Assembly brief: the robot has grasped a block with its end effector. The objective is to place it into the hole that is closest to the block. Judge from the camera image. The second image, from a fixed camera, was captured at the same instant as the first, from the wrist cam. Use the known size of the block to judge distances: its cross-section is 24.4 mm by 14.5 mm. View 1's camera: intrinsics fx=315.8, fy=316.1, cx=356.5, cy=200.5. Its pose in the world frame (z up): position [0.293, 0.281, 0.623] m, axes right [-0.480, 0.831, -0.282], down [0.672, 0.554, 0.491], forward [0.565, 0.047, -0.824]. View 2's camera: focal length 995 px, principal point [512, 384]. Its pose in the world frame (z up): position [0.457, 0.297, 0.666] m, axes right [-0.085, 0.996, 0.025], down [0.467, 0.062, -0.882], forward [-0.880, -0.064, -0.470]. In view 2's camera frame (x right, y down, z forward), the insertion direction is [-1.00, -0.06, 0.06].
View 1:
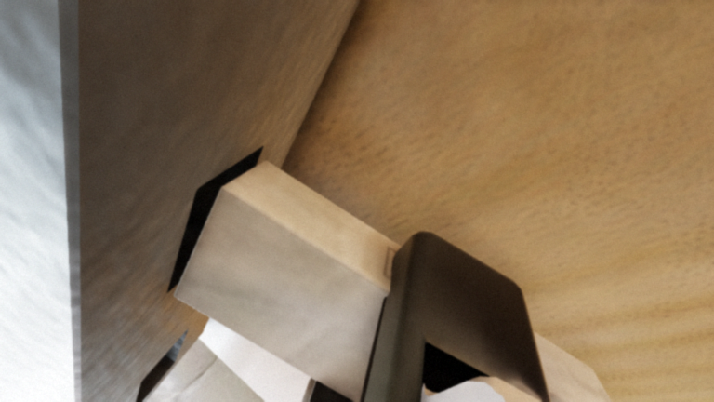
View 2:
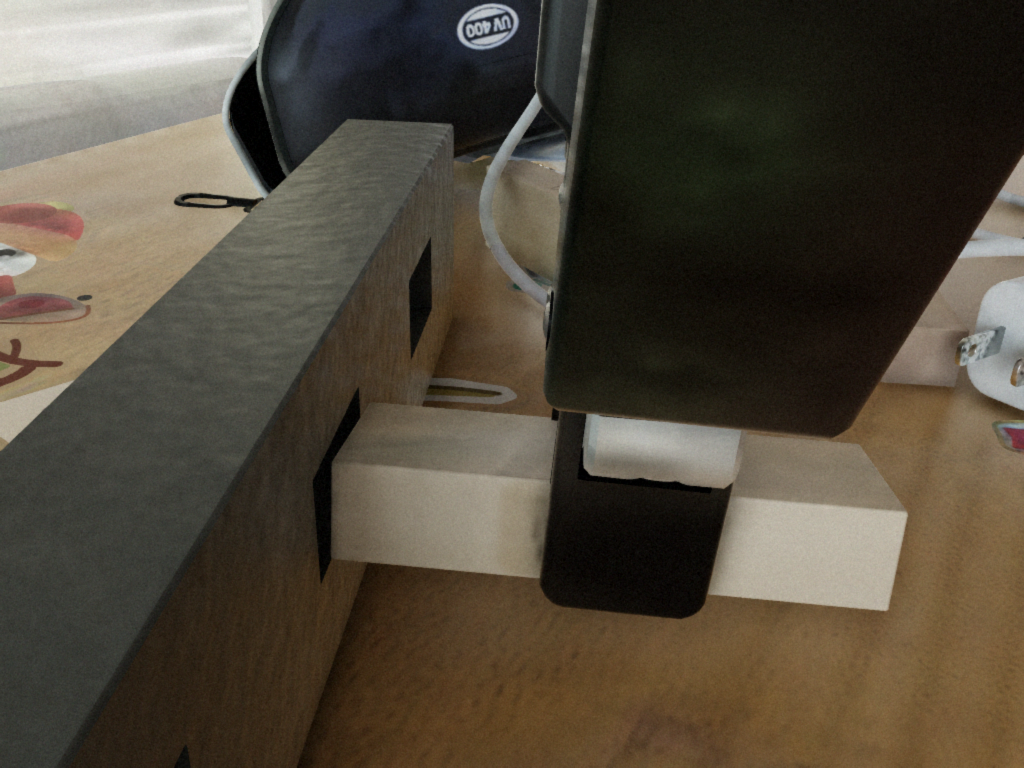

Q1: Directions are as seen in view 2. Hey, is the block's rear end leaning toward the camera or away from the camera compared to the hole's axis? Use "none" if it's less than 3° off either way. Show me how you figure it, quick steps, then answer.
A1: If it were straight, the block would be seen about 78° from end-on
It's seen about 79° from end-on
Its rear end leans 79 - 78 = 1° away from the camera, so its leading end points toward the camera
So: none

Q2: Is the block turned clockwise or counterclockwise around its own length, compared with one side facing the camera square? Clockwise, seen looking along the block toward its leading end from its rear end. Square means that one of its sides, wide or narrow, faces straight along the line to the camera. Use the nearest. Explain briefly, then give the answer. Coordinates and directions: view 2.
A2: Across its leading end, its midline runs from [350, 520] to [351, 428]
Square to the camera, that would run from [345, 525] to [356, 425]
So it's rolled about 24° counterclockwise
So: counterclockwise

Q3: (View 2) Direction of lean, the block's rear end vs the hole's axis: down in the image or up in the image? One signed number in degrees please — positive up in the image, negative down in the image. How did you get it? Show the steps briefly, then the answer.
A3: Leading end at [351, 475]
50 mm back along its center line: [698, 506]
If it were straight, that would be at [699, 499]
The difference has a component of 7.2 px down in the image
At about 7.1 px/mm, that's 7.2 / 7.1 = 1.0 mm
Its rear end leans asin(1.0 / 50) = 1° that way, so its leading end points up in the image
So: -1

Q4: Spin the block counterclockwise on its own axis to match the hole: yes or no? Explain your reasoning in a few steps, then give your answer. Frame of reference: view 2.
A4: Across its leading end, its midline runs from [350, 520] to [351, 428]
Matched to the hole, that would run from [352, 516] to [349, 432]
So it's rolled about 9° clockwise
So: yes

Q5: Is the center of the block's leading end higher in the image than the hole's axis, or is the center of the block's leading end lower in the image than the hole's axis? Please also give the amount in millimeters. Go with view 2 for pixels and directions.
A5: higher, 0.7 mm

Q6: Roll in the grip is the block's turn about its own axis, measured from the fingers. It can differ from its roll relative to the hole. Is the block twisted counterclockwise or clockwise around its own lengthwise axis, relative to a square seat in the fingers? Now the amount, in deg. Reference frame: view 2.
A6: clockwise, 11°
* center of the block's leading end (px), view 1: [220, 225]
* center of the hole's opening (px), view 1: [215, 220]
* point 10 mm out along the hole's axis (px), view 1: [262, 251]
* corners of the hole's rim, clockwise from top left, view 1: [196, 188], [264, 145], [225, 238], [166, 294]
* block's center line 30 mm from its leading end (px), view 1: [363, 314]
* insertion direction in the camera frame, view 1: [-0.83, -0.55, -0.05]
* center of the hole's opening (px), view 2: [340, 479]
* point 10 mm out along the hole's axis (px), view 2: [409, 484]
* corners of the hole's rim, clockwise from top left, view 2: [358, 385], [363, 479], [320, 585], [312, 480]
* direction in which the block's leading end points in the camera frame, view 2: [-1.00, -0.08, 0.05]
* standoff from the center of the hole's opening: 1.5 mm
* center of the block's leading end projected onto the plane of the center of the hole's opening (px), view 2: [341, 474]
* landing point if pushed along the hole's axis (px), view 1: [212, 221]
